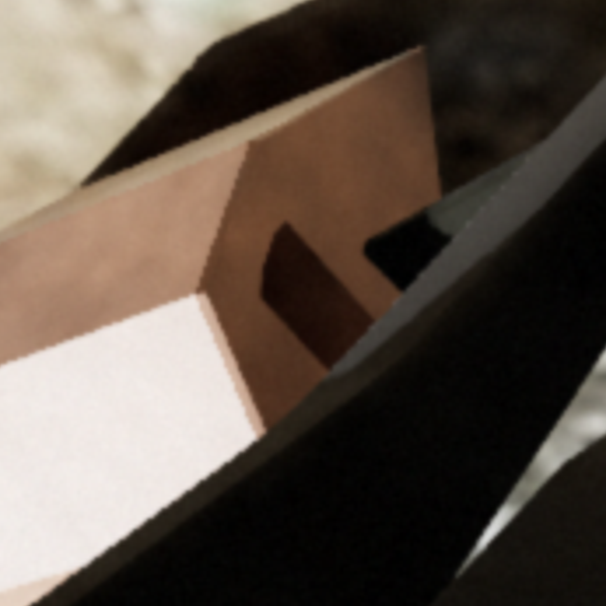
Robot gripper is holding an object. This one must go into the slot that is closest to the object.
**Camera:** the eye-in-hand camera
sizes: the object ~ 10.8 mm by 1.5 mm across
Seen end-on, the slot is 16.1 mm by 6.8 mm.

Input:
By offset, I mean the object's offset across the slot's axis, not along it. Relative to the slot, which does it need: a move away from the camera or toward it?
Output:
toward
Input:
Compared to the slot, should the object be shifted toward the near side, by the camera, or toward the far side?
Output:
Toward the near side, 2 mm.
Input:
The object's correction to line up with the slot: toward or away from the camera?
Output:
Toward
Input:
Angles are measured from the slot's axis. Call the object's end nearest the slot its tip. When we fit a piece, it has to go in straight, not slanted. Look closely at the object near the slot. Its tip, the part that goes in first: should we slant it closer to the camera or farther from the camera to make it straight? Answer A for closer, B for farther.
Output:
A
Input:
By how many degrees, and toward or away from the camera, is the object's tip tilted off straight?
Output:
7 degrees, away from the camera.
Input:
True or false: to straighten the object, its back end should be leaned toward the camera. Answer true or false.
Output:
false
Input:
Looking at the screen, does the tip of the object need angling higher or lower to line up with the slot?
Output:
Higher
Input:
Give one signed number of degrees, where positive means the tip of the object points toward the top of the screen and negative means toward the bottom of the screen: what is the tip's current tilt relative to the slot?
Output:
-7
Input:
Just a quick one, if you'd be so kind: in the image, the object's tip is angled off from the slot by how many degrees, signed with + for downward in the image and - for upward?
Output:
+7°
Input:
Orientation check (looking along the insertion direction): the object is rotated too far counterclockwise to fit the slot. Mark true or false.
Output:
False
